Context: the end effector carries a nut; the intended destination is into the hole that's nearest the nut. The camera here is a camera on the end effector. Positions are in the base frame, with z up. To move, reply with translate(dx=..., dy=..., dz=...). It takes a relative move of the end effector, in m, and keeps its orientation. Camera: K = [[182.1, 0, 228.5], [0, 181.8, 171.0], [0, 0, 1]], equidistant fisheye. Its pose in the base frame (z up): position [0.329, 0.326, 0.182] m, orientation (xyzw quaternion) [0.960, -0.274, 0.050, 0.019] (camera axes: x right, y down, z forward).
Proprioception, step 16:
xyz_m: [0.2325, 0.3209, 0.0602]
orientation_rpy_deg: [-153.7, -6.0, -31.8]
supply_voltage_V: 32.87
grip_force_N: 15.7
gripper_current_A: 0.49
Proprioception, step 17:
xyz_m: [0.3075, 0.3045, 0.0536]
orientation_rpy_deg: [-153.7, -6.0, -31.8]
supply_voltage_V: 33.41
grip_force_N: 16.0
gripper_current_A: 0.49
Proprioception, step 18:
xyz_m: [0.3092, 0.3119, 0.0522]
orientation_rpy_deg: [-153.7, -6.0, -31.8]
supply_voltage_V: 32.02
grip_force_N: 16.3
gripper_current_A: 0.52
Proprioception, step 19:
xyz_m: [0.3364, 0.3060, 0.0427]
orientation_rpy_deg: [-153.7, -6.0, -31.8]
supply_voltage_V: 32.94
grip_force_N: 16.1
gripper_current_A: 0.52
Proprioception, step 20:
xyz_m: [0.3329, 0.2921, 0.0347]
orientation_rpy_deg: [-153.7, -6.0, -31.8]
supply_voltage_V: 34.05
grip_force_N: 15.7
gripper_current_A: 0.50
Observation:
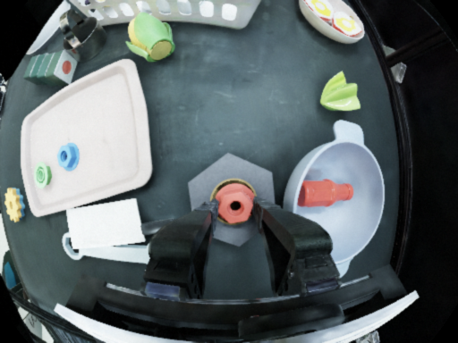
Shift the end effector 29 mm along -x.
translate(dx=-0.0290, dy=0.0000, dz=0.0000)

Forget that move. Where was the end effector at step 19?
[0.3364, 0.3060, 0.0427]

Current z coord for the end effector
0.0347 m
